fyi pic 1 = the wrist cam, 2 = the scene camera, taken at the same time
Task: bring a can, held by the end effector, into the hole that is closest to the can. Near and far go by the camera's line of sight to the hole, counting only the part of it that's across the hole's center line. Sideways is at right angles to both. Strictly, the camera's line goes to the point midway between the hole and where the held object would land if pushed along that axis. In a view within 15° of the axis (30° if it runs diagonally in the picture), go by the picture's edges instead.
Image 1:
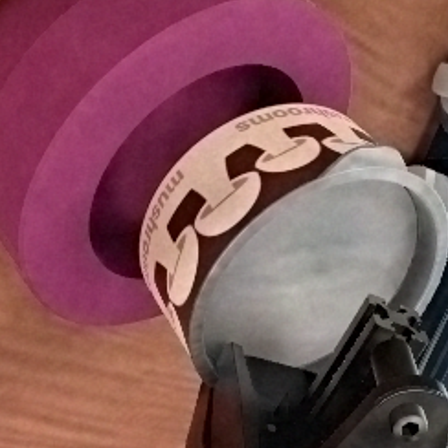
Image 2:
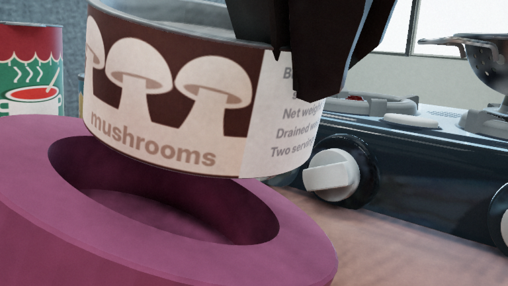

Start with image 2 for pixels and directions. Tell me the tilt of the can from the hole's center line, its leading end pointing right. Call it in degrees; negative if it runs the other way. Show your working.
Leading end at (201, 126)
30 mm back along its center line: (217, 23)
If it were straight, that would be at (239, 28)
The difference has a component of 22.4 px left
At about 3.66 px/mm, that's 22.4 / 3.66 = 6.1 mm
Its tail end leans asin(6.1 / 30) = 12° that way, so its leading end points right
Final answer: 12

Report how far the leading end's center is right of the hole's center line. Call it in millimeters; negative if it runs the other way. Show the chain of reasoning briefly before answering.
Leading end at (201, 126), hole at (171, 182)
Gap along the axis ≈ 18.1 mm
Pushed straight in, it lands at (180, 181)
Its miss has a component of 7.7 px right
Scale that way ≈ 3.42 px/mm
Offset = 7.7 / 3.42 = 2.3 mm
Final answer: 2.3

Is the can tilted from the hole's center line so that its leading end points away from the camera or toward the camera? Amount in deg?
away, 12°

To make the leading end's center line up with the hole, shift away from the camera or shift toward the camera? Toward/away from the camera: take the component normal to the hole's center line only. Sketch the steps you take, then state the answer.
Image 2: leading end at (201, 126), hole at (171, 182)
Image 1: leading end at (262, 219), hole at (203, 178)
Let g be the gap along the axis, d the offset away from image 2's camera, and s the offset to the right in image 2
s ≈ 2.3 mm
In image 2 it looks 18.6 mm out along the axis: 0.95 g + 0.3 d = 18.6
In image 1 it looks 3.0 mm across the axis (right is positive): 0.88 d - 0.48 s = 3.0
Solving: g = 18.1 mm, d = 4.7 mm
Final answer: toward
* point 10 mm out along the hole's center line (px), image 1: (227, 201)
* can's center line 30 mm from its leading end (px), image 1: (325, 290)
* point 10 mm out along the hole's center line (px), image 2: (183, 151)
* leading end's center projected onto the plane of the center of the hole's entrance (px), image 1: (218, 176)

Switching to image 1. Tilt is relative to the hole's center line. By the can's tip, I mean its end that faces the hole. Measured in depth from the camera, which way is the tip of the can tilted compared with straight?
Away from the camera

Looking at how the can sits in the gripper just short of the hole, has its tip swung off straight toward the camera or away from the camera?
Its tip has swung 16° away from the camera.
